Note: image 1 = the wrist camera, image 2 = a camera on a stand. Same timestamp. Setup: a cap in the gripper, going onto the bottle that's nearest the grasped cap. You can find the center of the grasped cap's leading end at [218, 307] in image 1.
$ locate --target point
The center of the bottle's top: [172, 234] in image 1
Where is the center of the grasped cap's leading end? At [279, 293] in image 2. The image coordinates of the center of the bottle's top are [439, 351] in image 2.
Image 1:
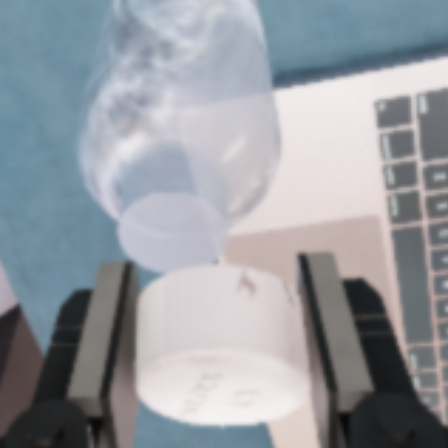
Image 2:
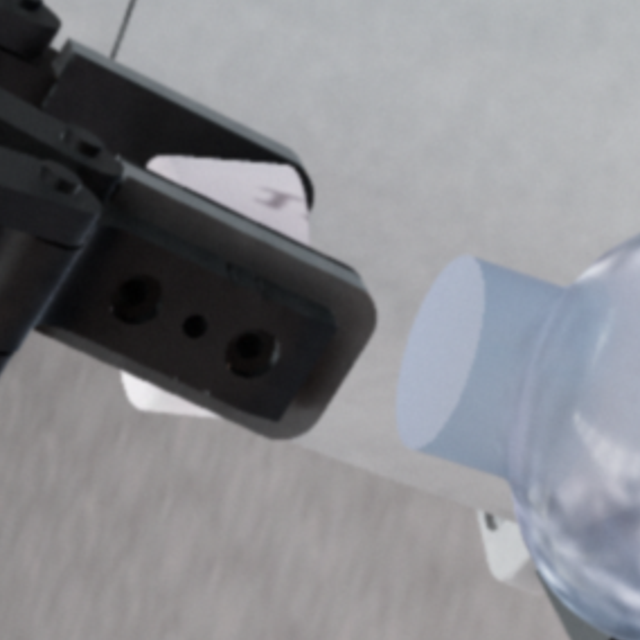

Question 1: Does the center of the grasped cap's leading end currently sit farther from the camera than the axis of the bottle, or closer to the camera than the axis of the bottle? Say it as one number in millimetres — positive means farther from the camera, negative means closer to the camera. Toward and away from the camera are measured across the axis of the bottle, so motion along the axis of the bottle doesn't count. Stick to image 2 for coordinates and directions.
-11.7
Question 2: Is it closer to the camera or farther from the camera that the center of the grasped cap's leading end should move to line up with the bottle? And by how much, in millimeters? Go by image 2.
Farther, 11.7 mm
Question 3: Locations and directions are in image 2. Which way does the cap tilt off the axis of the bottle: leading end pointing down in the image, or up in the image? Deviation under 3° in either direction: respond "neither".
Up
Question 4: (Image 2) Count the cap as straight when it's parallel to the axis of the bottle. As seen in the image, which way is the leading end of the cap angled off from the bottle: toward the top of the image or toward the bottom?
top
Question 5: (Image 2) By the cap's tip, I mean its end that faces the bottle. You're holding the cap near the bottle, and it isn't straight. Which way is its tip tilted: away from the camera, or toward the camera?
toward
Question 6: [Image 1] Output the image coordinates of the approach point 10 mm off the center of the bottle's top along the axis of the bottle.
[170, 265]
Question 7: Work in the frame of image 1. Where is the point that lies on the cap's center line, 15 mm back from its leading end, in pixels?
[221, 382]
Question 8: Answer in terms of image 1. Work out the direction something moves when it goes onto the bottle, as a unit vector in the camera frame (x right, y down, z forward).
[0.07, -0.53, 0.84]
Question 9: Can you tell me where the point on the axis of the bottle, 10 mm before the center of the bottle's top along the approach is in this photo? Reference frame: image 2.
[369, 329]
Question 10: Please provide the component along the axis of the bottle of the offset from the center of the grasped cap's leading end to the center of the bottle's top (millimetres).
26.8 mm
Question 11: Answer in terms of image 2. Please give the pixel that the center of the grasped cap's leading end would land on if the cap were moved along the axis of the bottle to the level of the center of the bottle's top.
[472, 352]
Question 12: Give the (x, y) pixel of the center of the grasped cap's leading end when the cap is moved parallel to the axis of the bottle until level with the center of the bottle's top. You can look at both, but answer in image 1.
[216, 216]
